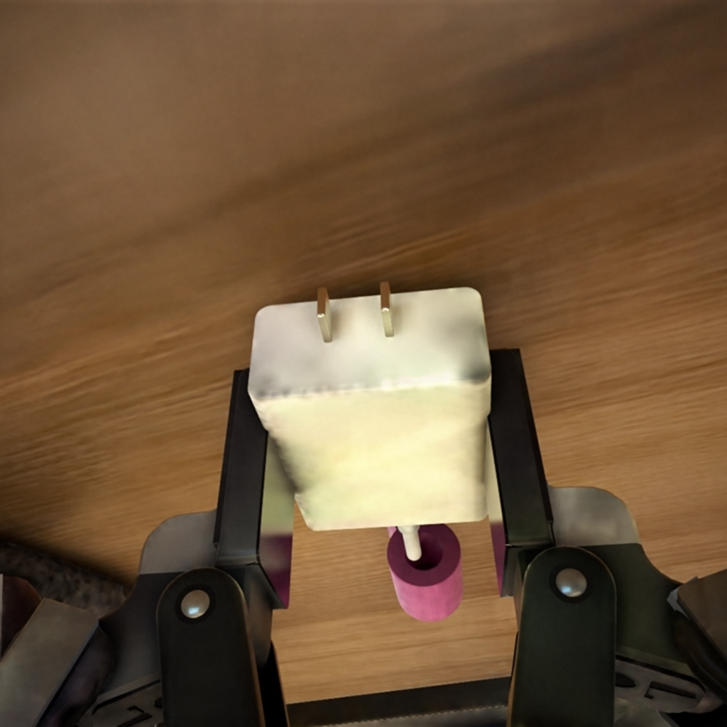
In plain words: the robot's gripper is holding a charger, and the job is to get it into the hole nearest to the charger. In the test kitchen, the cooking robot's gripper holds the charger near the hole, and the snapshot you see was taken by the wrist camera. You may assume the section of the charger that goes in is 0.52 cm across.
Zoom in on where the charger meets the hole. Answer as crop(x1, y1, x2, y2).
crop(370, 470, 520, 620)
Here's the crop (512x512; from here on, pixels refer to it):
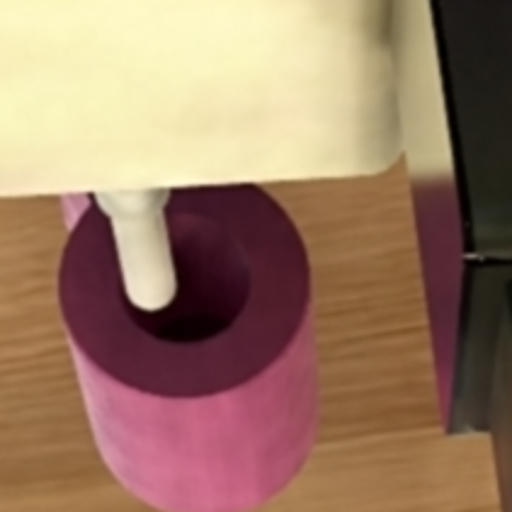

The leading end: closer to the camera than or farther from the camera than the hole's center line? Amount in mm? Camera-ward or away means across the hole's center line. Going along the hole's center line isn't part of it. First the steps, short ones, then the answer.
Leading end at [151, 285], hole at [183, 277]
Gap along the axis ≈ 4.8 mm
Pushed straight in, it lands at [156, 311]
Its miss has a component of 29.2 px closer to the camera
Scale that way ≈ 12.45 px/mm
Offset = 29.2 / 12.45 = 2.3 mm
Answer: 2.3 mm closer

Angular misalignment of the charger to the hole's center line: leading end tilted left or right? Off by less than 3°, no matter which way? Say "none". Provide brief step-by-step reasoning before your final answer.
Leading end at [151, 285]
30 mm back along its center line: [117, 99]
If it were straight, that would be at [114, 98]
The difference has a component of 2.1 px right
At about 15.32 px/mm, that's 2.1 / 15.32 = 0.1 mm
Its tail end leans asin(0.1 / 30) = 0° that way
Answer: none

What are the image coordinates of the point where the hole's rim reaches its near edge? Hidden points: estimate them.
[195, 341]

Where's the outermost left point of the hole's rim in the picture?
[116, 289]

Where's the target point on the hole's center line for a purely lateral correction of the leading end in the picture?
[178, 251]
